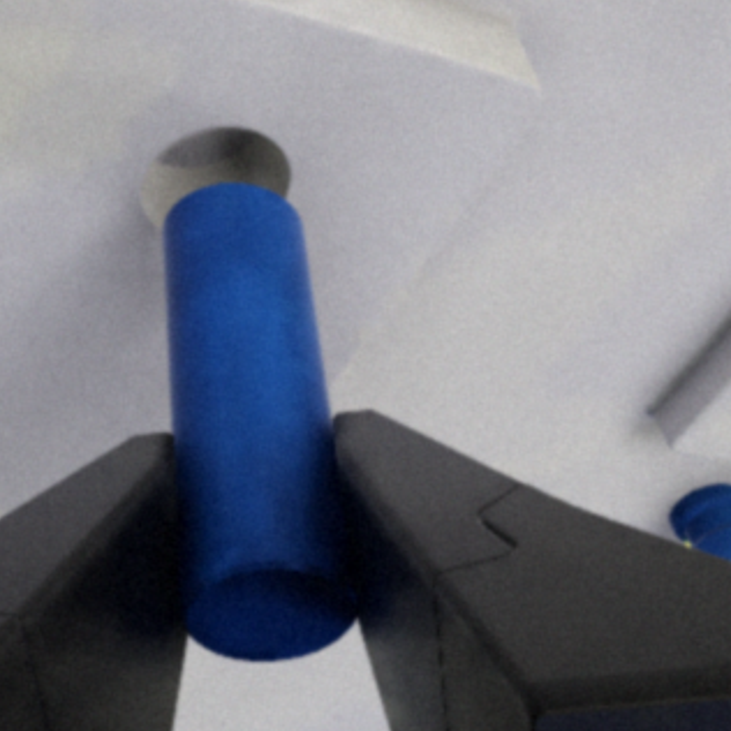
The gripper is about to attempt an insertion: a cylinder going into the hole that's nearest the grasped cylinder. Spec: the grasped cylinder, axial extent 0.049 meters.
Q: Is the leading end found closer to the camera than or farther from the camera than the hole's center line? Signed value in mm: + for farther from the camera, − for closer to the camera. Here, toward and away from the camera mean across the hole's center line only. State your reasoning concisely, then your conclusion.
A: Leading end at (232, 231), hole at (216, 186)
Gap along the axis ≈ 9.8 mm
Pushed straight in, it lands at (218, 174)
Its miss has a component of 11.8 px closer to the camera
Scale that way ≈ 6.43 px/mm
Offset = 11.8 / 6.43 = 1.8 mm
Answer: -1.8
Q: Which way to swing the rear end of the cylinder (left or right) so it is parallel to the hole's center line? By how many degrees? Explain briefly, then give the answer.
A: Leading end at (232, 231)
30 mm back along its center line: (252, 445)
If it were straight, that would be at (286, 441)
The difference has a component of 34.1 px left
At about 10.4 px/mm, that's 34.1 / 10.4 = 3.3 mm
Its rear end leans asin(3.3 / 30) = 6° that way, so its leading end points right
Answer: 6 degrees right
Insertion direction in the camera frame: [-0.15, -0.69, 0.71]
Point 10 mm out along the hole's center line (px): (231, 245)
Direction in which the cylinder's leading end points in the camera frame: [-0.04, -0.70, 0.71]
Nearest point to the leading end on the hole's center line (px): (230, 244)
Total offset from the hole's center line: 1.9 mm
